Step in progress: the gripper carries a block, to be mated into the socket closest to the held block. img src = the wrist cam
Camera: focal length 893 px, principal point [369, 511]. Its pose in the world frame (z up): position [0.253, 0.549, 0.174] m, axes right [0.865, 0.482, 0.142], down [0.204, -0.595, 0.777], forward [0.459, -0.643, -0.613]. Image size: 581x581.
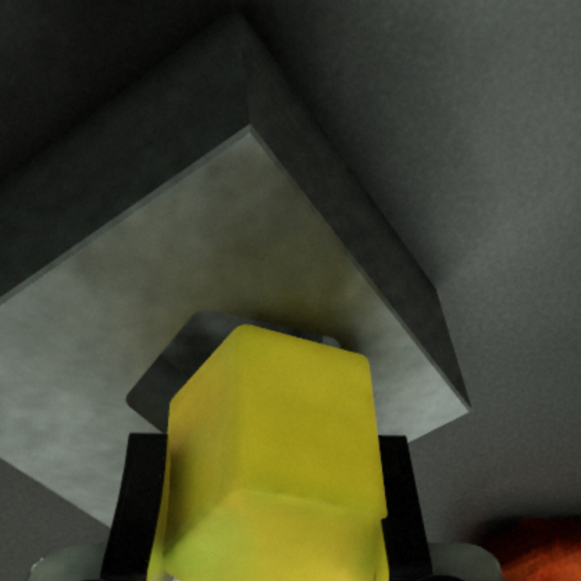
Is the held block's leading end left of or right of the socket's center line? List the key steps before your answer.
Leading end at [277, 403], socket at [242, 396]
Gap along the axis ≈ 2.2 mm
Pushed straight in, it lands at [276, 395]
Its miss has a component of 33.7 px right
Scale that way ≈ 5.0 px/mm
Offset = 33.7 / 5.0 = 6.7 mm
Final answer: right
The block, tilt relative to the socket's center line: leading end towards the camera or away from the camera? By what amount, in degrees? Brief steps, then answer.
Leading end at [277, 403]
30 mm back along its center line: [280, 519]
If it were straight, that would be at [290, 520]
The difference has a component of 1.3 px towards the camera
At about 3.43 px/mm, that's 1.3 / 3.43 = 0.4 mm
Its tail end leans asin(0.4 / 30) = 1° that way, so its leading end points away from the camera
Final answer: away, 1°
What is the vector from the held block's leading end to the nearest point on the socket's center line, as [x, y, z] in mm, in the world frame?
[-6.2, -2.7, 0.0]
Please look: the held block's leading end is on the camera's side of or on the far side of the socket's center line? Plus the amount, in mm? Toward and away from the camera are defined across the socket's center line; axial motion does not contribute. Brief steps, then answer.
Leading end at [277, 403], socket at [242, 396]
Gap along the axis ≈ 2.2 mm
Pushed straight in, it lands at [276, 395]
Its miss has a component of 1.9 px away from the camera
Scale that way ≈ 3.61 px/mm
Offset = 1.9 / 3.61 = 0.5 mm
Final answer: far side, 0.5 mm
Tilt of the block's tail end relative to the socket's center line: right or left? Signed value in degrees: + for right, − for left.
-4
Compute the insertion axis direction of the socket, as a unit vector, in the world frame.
[0.00, 0.00, -1.00]
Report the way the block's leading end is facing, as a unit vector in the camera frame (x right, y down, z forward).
[-0.08, -0.77, 0.63]
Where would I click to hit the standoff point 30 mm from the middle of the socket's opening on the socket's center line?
[251, 512]
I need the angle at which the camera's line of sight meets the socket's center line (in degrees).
44°
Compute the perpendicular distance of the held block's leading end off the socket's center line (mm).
6.8 mm
